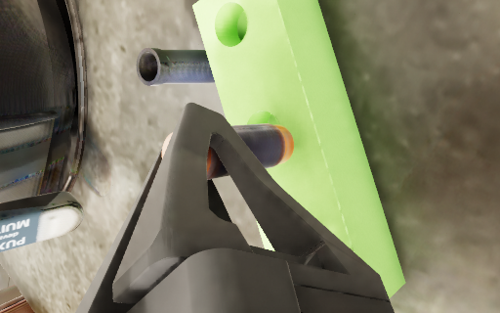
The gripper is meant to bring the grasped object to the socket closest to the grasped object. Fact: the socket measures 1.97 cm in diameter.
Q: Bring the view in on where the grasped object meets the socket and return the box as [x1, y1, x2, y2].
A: [160, 20, 360, 220]
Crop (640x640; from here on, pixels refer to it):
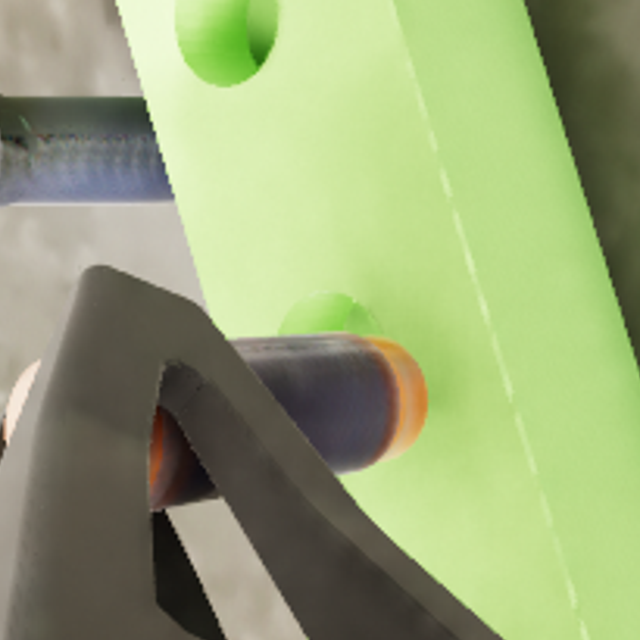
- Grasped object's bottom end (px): [376, 398]
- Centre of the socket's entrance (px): [329, 361]
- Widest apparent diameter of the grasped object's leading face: 125 px
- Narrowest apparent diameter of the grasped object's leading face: 103 px
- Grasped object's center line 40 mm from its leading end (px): [173, 423]
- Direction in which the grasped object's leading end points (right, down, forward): [0.61, -0.09, 0.79]
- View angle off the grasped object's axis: 34°
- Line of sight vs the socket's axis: 38°
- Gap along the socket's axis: 8.3 mm
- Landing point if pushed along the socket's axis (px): [411, 390]

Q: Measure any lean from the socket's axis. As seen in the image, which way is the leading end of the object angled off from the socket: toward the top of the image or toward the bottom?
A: bottom

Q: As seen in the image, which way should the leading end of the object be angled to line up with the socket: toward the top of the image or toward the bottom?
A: top

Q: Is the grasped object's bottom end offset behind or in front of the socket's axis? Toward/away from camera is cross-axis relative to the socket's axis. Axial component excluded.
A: In front

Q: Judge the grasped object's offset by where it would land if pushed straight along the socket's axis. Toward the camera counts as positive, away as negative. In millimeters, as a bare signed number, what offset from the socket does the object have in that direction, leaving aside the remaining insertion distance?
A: 12.8

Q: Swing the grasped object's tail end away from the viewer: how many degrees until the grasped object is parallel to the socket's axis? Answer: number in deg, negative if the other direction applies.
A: 2
